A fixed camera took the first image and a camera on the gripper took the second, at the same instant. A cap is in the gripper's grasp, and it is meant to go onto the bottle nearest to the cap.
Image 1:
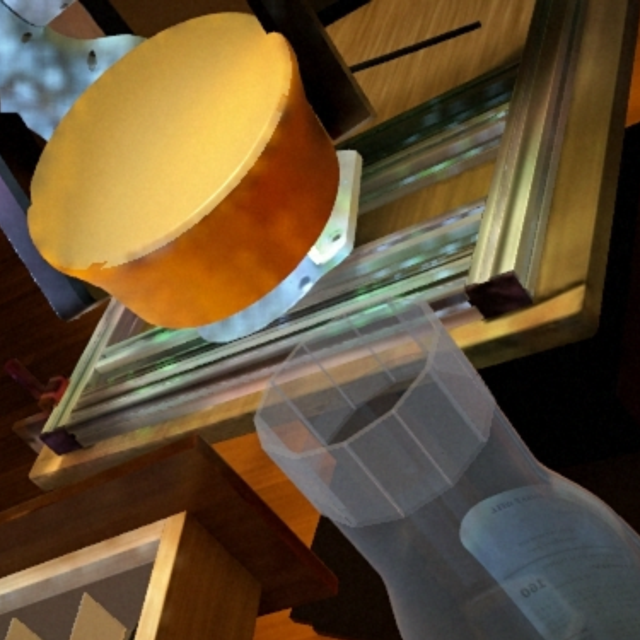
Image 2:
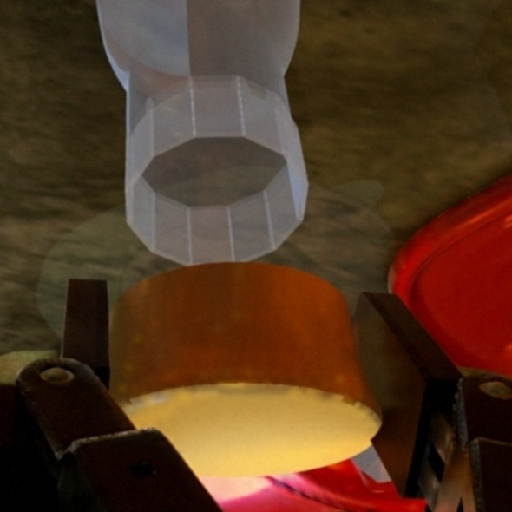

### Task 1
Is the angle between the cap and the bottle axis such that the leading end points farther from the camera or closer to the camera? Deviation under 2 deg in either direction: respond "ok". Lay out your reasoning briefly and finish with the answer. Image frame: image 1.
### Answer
If it were straight, the cap would be seen about 69° from end-on
It's seen about 54° from end-on
Its tail end leans 69 - 54 = 15° closer to the camera, so its leading end points farther from the camera
=> Farther
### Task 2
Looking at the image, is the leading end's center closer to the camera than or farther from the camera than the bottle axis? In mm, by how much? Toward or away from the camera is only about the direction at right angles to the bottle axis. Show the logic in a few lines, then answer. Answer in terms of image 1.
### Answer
Image 1: leading end at [225, 221], bottle at [343, 373]
Image 2: leading end at [227, 319], bottle at [216, 203]
Let g be the gap along the axis, d the offset away from image 1's camera, and s the offset to the right in image 1
s ≈ 0.5 mm
In image 1 it looks 33.5 mm out along the axis: 0.86 g + 0.52 d = 33.5
In image 2 it looks 22.1 mm out along the axis: 0.67 g - 0.75 d - 0.02 s = 22.1
Solving: g = 36.9 mm, d = 3.5 mm
=> Farther, 3.5 mm
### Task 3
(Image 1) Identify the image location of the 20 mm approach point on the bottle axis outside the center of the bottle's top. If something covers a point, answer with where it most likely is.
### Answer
[283, 298]
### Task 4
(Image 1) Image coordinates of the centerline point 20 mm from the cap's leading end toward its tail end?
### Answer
[159, 147]
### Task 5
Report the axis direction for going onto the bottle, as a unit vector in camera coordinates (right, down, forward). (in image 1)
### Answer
[0.60, 0.65, 0.46]
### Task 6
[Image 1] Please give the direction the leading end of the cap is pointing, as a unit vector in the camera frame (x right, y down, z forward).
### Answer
[0.56, 0.49, 0.67]
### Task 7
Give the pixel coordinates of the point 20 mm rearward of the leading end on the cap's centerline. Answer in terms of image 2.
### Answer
[232, 419]
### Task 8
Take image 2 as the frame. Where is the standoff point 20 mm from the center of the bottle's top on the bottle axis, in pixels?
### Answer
[221, 267]
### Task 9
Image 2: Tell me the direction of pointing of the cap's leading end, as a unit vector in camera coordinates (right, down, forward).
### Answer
[0.01, -0.88, 0.47]
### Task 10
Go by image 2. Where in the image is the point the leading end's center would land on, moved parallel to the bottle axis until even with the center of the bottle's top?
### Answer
[217, 191]
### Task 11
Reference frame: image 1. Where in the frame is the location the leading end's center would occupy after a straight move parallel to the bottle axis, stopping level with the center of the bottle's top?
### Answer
[339, 364]
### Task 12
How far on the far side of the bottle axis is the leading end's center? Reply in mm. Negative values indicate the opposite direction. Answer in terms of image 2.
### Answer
-3.4
